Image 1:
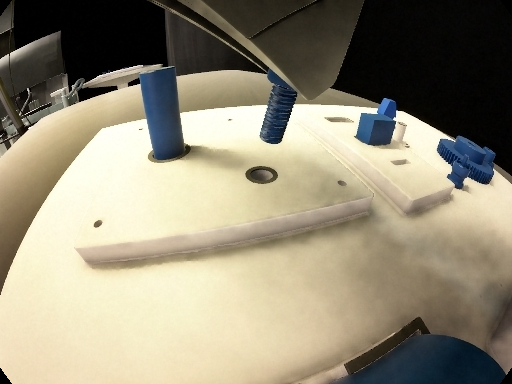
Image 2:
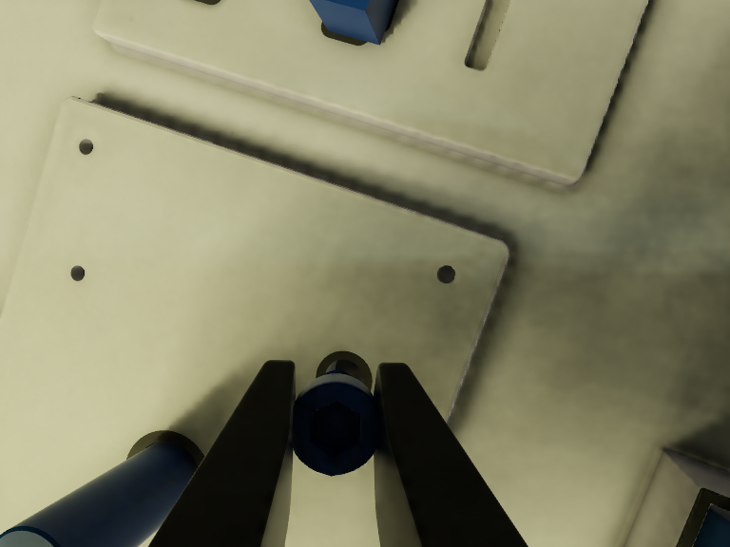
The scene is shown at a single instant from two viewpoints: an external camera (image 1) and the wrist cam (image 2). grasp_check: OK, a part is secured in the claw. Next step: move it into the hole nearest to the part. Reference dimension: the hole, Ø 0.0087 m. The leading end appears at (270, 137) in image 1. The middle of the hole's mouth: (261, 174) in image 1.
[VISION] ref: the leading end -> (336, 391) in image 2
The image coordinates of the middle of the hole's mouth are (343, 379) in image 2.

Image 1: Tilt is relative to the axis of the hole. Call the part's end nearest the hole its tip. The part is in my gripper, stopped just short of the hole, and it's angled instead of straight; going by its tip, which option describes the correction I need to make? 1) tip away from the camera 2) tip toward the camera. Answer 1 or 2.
2
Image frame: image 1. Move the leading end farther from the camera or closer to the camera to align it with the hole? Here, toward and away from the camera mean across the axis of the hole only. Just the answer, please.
farther
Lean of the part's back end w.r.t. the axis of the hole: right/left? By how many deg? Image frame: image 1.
right, 11.7°
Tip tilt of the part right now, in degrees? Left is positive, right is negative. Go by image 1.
+11.7°
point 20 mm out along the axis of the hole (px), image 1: (263, 125)
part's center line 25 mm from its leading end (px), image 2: (335, 422)
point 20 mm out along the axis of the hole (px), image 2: (318, 404)
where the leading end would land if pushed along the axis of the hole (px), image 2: (354, 373)
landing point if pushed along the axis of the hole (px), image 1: (268, 175)
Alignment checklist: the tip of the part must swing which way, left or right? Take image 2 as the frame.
right
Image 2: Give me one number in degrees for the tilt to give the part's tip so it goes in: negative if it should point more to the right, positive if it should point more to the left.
-13.6°
